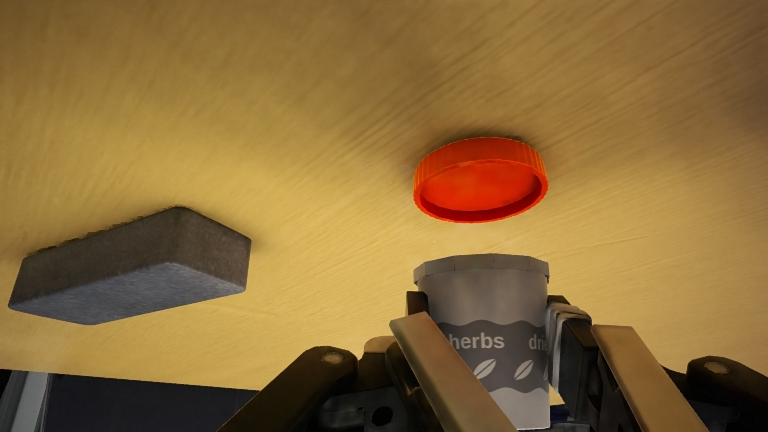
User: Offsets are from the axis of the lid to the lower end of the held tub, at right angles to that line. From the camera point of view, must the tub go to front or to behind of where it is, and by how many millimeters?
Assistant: To behind, 10.6 mm
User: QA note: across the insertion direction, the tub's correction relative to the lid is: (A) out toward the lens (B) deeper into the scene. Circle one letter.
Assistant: B
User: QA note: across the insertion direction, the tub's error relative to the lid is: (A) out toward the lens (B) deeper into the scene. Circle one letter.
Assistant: A
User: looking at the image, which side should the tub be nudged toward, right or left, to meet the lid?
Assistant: right
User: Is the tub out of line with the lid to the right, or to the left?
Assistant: left
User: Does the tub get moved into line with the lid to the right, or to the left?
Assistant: right
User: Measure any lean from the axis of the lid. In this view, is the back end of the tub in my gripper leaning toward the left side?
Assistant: Yes
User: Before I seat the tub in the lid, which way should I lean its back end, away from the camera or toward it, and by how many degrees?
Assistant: Toward the camera, by 7 degrees.
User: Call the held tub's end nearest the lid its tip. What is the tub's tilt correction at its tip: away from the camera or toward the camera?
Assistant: The tip needs 7° away from the camera.
